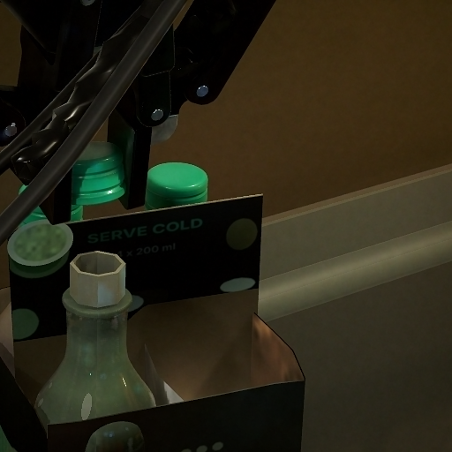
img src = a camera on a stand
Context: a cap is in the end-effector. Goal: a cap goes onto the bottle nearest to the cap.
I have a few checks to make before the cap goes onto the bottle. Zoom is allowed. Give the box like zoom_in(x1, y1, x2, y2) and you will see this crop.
zoom_in(0, 120, 220, 340)
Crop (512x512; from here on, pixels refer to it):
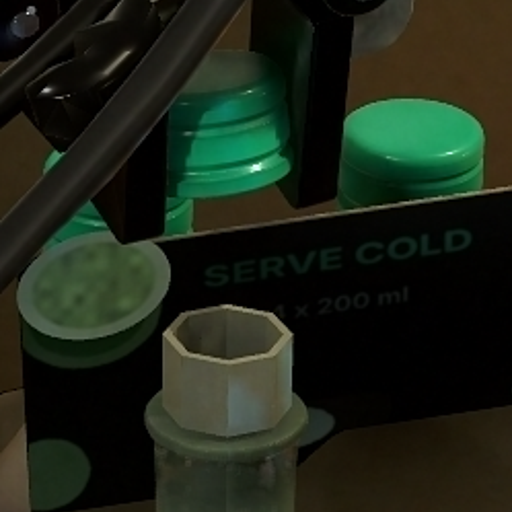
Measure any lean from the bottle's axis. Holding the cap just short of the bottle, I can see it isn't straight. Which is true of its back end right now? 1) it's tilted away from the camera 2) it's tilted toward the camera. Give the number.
1
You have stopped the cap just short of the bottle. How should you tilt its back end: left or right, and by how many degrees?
Right, 6.2°
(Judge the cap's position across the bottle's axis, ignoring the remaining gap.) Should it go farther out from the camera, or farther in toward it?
Farther in toward the camera, 3.5 mm.
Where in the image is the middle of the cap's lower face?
x=212, y=171
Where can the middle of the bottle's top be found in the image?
x=227, y=334
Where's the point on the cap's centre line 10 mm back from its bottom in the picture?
x=206, y=112
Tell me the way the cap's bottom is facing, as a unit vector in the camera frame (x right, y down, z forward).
[0.07, 0.94, 0.35]
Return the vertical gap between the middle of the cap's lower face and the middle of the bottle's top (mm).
27.3 mm
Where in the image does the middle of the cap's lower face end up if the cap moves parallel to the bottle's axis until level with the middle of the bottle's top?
x=210, y=323
